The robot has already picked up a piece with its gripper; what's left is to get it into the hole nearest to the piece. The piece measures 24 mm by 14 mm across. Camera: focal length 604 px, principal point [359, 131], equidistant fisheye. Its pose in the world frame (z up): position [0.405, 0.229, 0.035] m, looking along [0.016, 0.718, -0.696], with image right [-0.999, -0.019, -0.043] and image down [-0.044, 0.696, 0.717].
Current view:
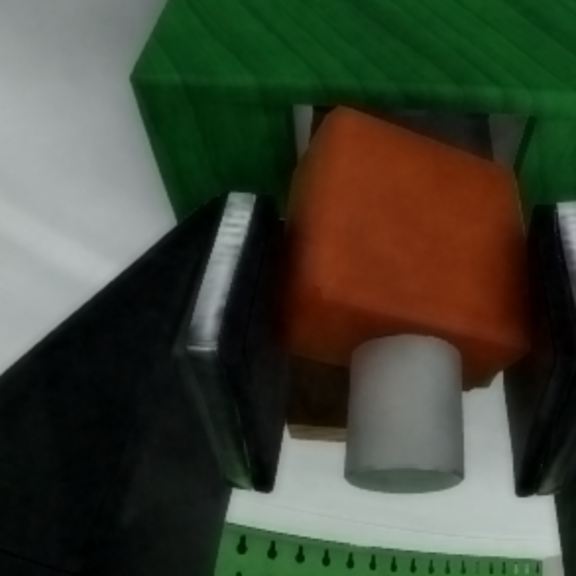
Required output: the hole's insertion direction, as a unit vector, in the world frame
[0.00, 0.00, -1.00]
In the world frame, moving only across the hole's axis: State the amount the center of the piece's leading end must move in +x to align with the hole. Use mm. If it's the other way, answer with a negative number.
0.0
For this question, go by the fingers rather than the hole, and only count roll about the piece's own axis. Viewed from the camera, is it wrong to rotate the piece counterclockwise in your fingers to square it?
No
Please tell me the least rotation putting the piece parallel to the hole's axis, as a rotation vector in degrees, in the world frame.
[-3, 0, 0]
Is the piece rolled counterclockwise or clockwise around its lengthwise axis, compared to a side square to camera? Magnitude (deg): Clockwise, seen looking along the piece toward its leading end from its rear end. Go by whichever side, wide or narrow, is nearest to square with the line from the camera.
clockwise, 28 degrees
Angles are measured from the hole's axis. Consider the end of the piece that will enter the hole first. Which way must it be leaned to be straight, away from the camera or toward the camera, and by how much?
Toward the camera, 3°
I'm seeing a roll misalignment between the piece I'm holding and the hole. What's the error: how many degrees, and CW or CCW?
24° CW
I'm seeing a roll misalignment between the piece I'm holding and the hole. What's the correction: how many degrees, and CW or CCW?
24° CCW
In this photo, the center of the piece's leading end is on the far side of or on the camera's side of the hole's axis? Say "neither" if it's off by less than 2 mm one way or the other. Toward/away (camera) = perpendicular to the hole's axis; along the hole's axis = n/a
neither
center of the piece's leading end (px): [406, 167]
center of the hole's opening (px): [406, 163]
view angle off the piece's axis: 47 degrees
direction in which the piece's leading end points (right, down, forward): [0.05, -0.69, 0.73]
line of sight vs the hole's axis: 49 degrees
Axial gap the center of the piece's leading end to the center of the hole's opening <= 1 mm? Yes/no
yes
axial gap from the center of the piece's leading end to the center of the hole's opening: 0.6 mm
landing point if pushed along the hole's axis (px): [406, 163]
